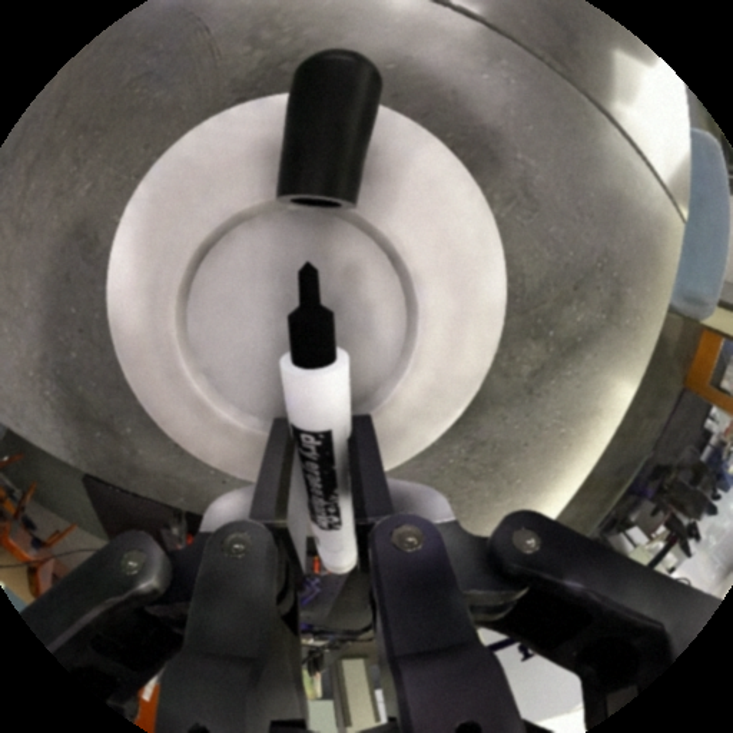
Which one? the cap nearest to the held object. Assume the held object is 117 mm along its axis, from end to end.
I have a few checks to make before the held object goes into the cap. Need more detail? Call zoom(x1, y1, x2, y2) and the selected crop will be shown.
zoom(150, 90, 460, 400)
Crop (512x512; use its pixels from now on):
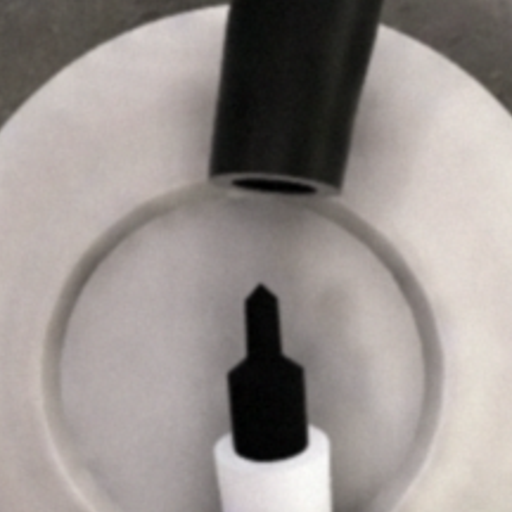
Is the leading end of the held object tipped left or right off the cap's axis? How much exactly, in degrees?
Left, 9°
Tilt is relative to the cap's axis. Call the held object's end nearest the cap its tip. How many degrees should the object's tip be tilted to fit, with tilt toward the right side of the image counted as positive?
9°
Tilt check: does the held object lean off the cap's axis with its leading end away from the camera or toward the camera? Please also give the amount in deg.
Toward, 4°
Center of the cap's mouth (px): [274, 186]
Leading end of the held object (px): [260, 282]
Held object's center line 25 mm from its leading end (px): [273, 471]
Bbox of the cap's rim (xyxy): [230, 178, 318, 193]
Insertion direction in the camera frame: [0.14, -0.92, -0.37]
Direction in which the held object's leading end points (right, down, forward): [0.00, -0.89, -0.46]
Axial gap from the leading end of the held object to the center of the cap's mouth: 12.0 mm
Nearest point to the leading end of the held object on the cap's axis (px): [262, 281]
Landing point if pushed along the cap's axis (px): [273, 182]
